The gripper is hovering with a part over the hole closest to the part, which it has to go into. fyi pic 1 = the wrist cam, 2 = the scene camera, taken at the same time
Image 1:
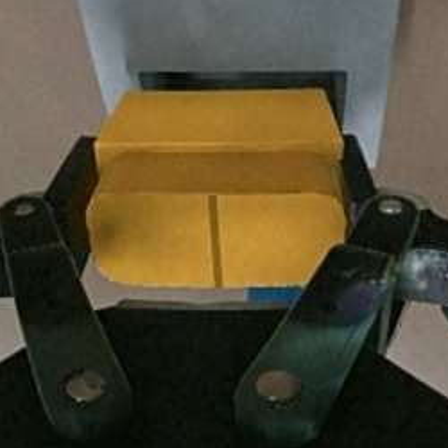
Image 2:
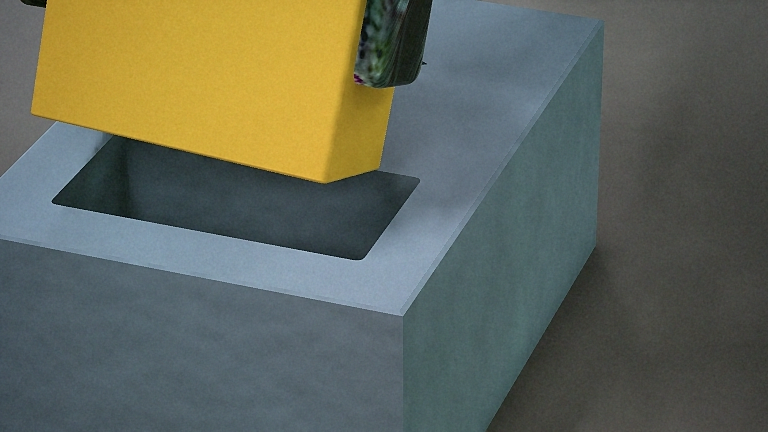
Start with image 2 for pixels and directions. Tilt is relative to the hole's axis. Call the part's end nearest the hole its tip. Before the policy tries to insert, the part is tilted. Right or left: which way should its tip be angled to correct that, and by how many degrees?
Right, 11.7 degrees
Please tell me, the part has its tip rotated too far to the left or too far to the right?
Too far to the left.
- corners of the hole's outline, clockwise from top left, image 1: (137, 71), (347, 70), (341, 143), (153, 143)
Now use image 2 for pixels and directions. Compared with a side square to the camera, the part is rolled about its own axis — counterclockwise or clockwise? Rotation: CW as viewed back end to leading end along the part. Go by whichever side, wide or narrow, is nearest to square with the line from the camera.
clockwise
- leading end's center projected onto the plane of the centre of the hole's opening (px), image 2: (208, 188)
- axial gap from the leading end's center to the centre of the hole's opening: 10 mm
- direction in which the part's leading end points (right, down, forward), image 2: [-0.17, 0.97, 0.17]
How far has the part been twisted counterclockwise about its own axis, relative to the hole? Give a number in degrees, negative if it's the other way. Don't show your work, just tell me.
-0.9
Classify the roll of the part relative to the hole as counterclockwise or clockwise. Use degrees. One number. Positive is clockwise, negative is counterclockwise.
0.9
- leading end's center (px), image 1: (224, 137)
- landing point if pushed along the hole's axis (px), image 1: (227, 113)
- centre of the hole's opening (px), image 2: (237, 190)
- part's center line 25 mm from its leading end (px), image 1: (221, 175)
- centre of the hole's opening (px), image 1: (244, 110)
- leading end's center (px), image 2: (206, 142)
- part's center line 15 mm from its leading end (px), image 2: (219, 66)
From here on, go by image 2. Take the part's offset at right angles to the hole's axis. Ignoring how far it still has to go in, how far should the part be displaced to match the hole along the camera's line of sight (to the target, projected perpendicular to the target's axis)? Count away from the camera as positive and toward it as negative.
-1 mm
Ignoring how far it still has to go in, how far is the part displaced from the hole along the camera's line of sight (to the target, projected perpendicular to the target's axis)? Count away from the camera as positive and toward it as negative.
+1 mm
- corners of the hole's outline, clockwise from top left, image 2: (122, 125), (422, 178), (361, 261), (48, 203)
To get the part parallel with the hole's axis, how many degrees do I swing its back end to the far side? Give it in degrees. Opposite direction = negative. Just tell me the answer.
-19.3
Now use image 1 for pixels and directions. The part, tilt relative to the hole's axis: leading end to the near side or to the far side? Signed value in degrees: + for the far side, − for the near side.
22.4
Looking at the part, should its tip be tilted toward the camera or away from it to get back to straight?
toward
